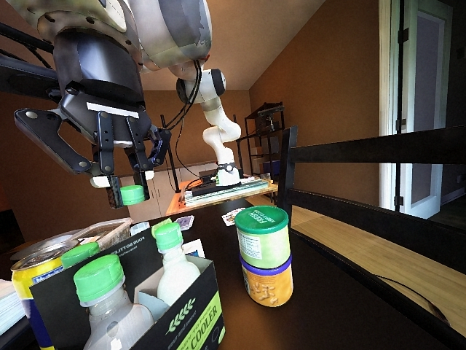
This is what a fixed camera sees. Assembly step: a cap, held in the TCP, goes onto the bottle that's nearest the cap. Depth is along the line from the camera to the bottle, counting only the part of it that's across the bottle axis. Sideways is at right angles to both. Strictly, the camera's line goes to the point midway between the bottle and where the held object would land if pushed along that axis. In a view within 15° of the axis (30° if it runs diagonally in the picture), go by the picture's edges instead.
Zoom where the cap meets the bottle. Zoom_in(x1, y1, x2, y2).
zoom_in(70, 170, 170, 270)
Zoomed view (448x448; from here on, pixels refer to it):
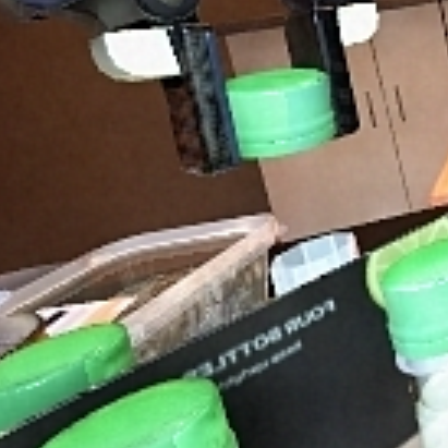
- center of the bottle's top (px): (313, 250)
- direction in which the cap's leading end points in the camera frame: [-0.02, 0.98, 0.18]
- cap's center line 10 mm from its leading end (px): (276, 105)

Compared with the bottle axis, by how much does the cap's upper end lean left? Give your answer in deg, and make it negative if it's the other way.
-6

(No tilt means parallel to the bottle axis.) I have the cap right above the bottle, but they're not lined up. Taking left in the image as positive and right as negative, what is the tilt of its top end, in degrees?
-6°

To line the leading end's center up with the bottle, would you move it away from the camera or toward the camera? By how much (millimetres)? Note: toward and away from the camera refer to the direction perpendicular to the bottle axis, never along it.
Can't tell exactly from this view: probably between 10.0 mm toward and 2.0 mm away. A closer look or another angle would help.
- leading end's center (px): (280, 140)
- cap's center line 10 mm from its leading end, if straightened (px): (271, 105)
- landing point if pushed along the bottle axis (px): (309, 249)
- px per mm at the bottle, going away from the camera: 1.1

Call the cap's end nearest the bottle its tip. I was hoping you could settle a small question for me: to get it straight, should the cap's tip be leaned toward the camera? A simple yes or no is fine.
Yes

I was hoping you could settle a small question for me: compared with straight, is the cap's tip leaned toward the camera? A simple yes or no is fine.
No
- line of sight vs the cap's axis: 72°
